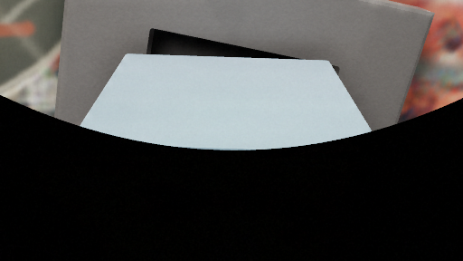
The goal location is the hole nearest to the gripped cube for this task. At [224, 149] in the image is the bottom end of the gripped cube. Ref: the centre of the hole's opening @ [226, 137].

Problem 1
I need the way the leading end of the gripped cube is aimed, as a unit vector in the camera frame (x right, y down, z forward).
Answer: [-0.01, -0.42, 0.91]
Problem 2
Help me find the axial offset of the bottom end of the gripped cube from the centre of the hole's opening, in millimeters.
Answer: 8.3 mm
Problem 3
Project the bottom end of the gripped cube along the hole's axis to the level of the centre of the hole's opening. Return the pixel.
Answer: [224, 139]
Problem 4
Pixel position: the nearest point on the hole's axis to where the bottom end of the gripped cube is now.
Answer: [226, 147]
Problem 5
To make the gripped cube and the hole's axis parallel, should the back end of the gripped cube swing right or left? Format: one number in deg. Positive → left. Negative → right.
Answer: 0
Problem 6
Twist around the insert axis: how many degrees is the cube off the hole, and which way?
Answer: 10°, counterclockwise
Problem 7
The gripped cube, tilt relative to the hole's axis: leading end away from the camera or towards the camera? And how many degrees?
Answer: Towards, 4 degrees
